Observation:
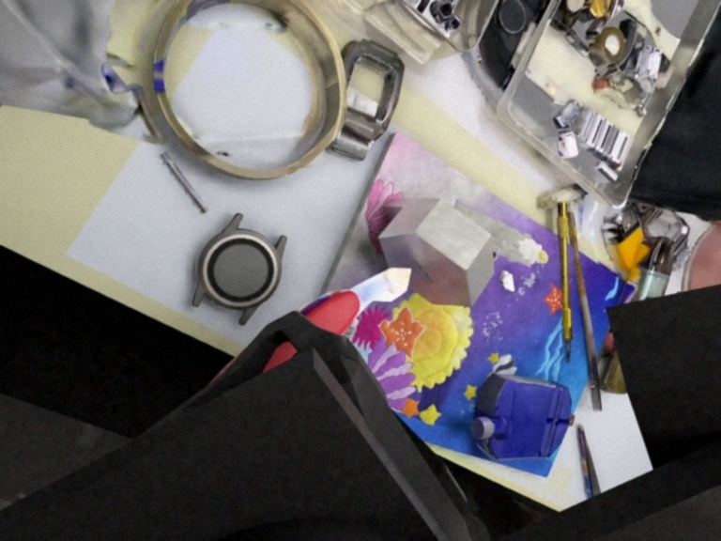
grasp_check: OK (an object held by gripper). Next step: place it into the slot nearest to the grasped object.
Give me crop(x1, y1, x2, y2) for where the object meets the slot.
crop(300, 230, 460, 390)
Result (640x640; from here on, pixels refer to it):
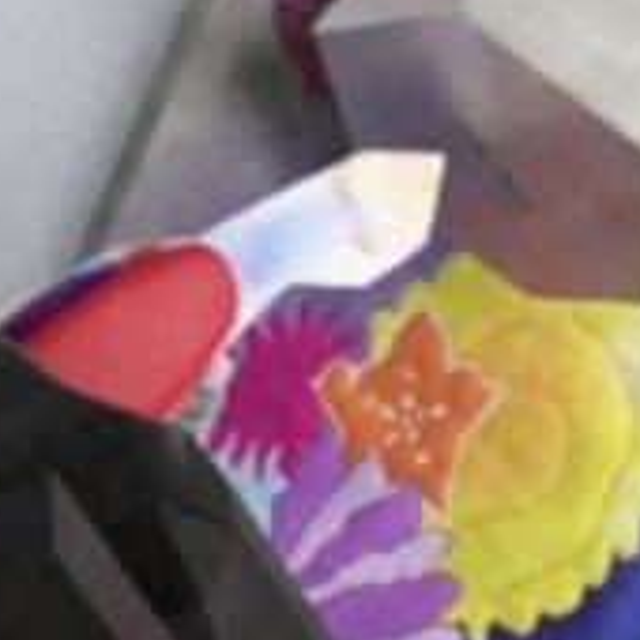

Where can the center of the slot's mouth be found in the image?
[495, 168]

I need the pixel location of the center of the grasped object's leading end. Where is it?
[443, 155]

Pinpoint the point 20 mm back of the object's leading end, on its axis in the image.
[317, 253]

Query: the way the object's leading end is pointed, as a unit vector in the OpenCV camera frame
[0.74, -0.54, 0.39]

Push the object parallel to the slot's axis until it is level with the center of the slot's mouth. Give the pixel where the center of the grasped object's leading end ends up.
[462, 130]

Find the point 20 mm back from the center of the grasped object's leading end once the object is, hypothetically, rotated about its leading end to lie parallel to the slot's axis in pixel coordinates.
[345, 283]

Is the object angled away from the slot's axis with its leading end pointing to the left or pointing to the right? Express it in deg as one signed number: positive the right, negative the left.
13

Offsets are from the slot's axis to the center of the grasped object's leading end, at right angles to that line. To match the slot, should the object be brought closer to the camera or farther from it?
Farther

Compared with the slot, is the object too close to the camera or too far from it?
Too close

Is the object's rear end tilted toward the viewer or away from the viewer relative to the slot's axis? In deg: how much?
2 deg toward
